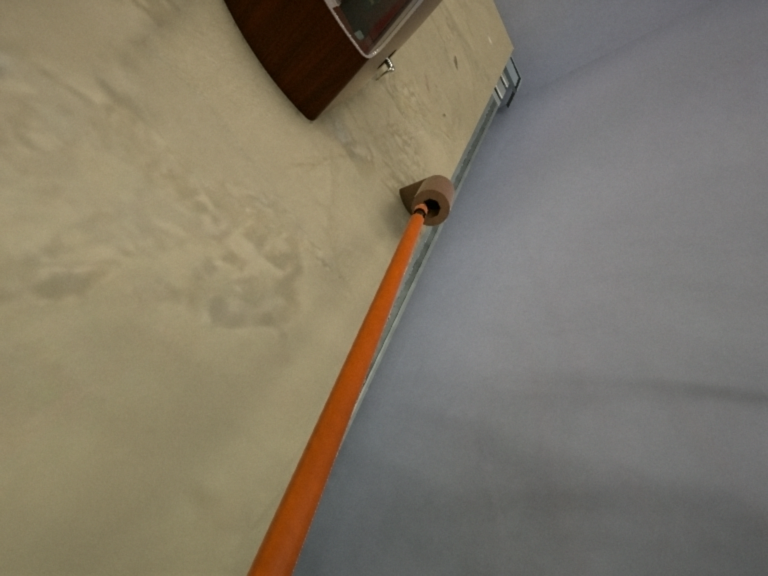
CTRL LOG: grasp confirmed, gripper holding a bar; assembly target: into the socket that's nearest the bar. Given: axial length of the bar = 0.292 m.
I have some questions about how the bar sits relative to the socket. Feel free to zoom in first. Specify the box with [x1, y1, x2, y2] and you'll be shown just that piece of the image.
[380, 150, 480, 250]
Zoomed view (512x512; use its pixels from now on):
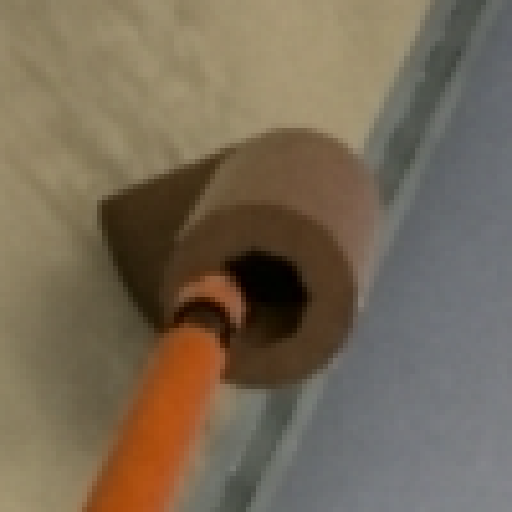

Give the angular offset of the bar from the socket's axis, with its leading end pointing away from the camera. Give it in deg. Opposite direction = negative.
-0.9

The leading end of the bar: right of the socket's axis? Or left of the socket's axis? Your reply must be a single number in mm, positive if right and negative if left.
-5.8

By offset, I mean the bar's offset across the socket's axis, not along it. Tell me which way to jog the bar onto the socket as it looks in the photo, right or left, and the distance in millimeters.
Right, 5.8 millimeters

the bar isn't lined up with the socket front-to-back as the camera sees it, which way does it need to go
back, away from the camera

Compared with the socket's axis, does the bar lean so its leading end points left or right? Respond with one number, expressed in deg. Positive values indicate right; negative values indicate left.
-1.2

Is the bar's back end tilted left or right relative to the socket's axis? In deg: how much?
Right, 1.2°

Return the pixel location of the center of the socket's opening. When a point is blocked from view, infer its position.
(257, 299)

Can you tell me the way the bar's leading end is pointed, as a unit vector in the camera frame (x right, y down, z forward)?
[0.25, -0.57, 0.78]

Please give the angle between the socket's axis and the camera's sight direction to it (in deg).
22.2°

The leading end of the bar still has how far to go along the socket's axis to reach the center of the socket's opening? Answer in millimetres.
10.8 mm

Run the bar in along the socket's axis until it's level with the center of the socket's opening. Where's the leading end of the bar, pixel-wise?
(231, 262)

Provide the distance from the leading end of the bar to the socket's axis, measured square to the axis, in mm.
6.8 mm
